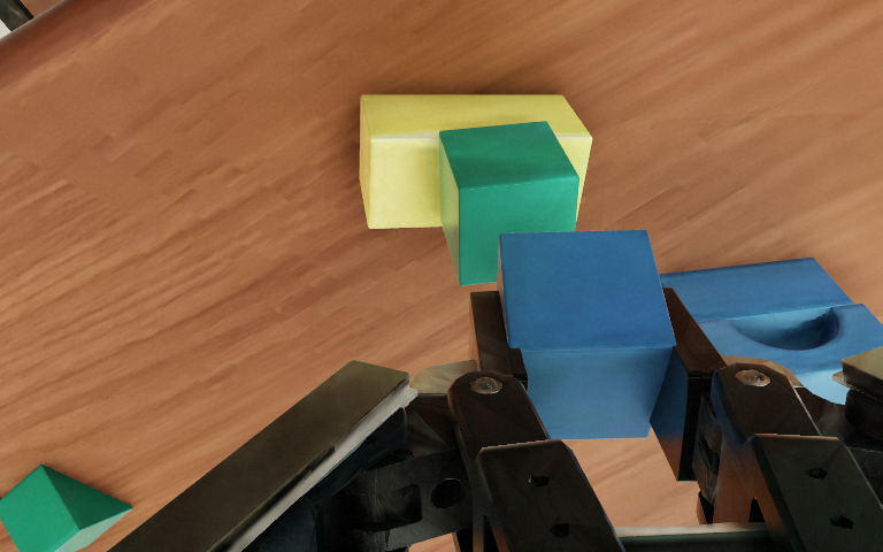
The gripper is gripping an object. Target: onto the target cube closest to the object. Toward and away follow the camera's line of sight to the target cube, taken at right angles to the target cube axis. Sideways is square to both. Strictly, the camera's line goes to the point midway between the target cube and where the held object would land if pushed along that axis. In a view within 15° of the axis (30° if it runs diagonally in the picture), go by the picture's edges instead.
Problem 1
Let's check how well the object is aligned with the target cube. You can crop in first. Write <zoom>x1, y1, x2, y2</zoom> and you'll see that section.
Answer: <zoom>400, 80, 830, 510</zoom>
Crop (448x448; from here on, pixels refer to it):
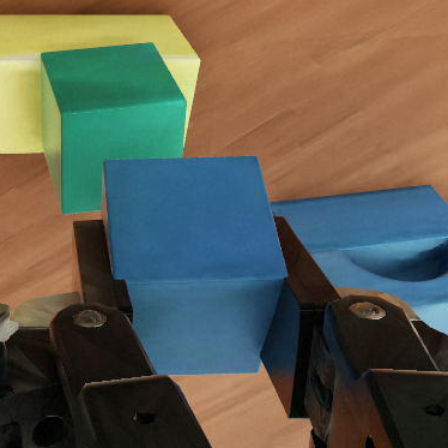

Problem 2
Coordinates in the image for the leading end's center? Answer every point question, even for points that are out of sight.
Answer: [173, 209]

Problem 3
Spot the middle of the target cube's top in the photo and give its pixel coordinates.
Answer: [123, 160]

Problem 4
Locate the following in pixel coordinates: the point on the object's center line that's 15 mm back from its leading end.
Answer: [182, 269]

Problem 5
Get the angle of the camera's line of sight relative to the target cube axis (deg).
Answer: 37°

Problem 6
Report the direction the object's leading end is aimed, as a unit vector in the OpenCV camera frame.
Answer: [-0.02, -0.74, 0.67]

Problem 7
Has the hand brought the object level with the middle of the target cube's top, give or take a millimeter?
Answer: No

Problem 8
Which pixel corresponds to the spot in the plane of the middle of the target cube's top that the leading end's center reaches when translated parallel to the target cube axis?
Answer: [134, 126]

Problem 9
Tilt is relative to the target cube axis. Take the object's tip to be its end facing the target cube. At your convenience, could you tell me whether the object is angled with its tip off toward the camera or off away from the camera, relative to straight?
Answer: Toward

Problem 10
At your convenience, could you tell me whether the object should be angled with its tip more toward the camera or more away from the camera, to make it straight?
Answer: Away

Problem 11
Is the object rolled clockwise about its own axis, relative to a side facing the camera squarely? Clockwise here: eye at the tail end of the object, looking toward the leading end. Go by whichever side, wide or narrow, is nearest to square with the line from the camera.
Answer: Yes

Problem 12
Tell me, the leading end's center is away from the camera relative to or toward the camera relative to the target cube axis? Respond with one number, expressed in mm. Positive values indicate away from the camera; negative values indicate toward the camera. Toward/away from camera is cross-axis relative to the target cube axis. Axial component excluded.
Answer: -7

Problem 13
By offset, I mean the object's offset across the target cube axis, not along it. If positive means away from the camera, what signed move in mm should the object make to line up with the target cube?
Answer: +7 mm

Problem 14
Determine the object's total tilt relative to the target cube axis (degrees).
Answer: 14°
